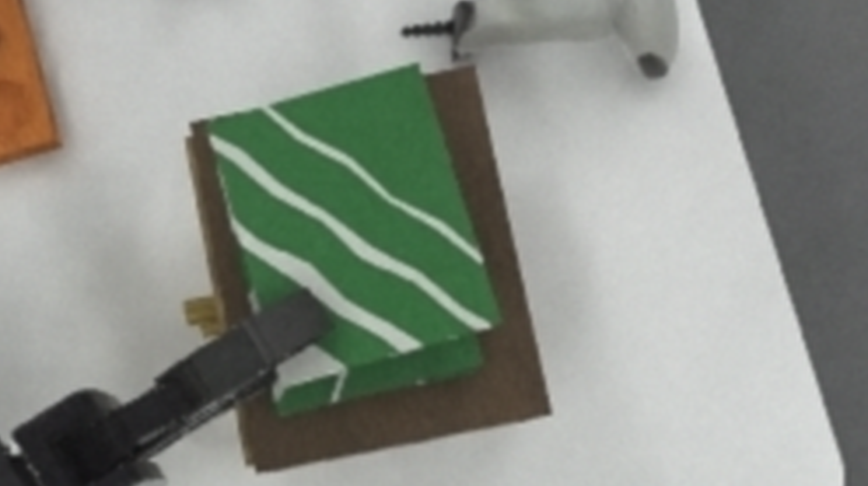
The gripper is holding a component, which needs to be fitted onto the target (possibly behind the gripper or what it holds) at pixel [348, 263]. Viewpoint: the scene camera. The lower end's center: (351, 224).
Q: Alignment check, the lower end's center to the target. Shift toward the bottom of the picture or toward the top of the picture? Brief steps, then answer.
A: Lower end at (351, 224), target at (348, 263)
Gap along the axis ≈ 34.2 mm
Pushed straight on, it lands at (352, 239)
Its miss has a component of 23.8 px toward the top of the picture
Scale that way ≈ 1.7 px/mm
Offset = 23.8 / 1.7 = 14.0 mm
Answer: Down
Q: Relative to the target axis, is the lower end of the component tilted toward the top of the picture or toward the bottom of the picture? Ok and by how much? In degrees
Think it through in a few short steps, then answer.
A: Lower end at (351, 224)
10 mm back along its center line: (351, 218)
If it were straight, that would be at (351, 219)
The difference has a component of 0.4 px toward the top of the picture
At about 1.85 px/mm, that's 0.4 / 1.85 = 0.2 mm
Its upper end leans asin(0.2 / 10) = 1° that way, so its lower end points toward the bottom of the picture
Answer: Down, 1°
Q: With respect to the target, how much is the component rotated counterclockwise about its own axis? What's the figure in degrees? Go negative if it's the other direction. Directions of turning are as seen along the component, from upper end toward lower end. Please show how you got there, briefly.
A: Across its lower end, its midline runs from (244, 255) to (458, 193)
Matched to the target, that would run from (243, 251) to (459, 197)
So it's rolled about 2° counterclockwise
Answer: 2
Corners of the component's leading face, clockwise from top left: (207, 127), (417, 67), (500, 324), (283, 388)
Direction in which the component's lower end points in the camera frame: [0.01, 0.12, 0.99]
